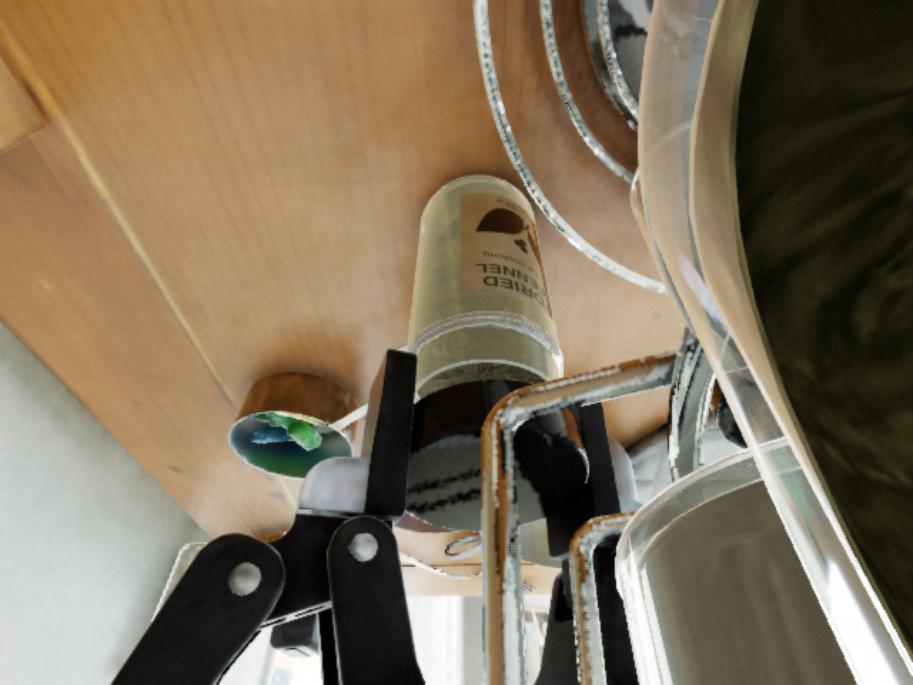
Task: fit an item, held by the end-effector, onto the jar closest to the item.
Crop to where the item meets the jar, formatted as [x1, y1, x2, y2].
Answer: [320, 240, 640, 560]
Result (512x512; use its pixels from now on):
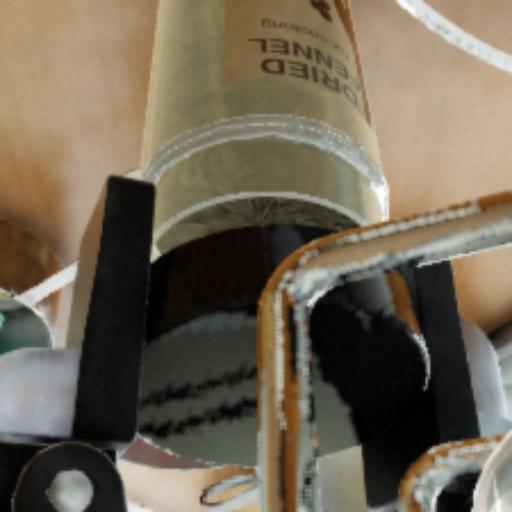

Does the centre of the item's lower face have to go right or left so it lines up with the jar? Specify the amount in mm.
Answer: 0 mm

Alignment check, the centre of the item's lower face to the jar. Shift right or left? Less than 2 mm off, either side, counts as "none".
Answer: none

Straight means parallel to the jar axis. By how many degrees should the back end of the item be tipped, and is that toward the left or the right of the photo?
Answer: 4°, toward the left.

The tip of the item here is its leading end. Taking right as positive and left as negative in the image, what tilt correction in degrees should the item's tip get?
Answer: 4°

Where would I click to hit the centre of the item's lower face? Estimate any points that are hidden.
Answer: (263, 322)

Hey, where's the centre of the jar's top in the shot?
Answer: (263, 277)

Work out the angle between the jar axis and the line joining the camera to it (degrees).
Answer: 53

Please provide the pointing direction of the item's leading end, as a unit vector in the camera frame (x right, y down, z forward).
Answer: [-0.05, -0.69, 0.73]

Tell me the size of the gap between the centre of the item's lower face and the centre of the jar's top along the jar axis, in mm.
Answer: 8

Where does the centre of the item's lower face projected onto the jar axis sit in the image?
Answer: (265, 321)

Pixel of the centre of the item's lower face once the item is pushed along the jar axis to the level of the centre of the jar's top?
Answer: (262, 278)
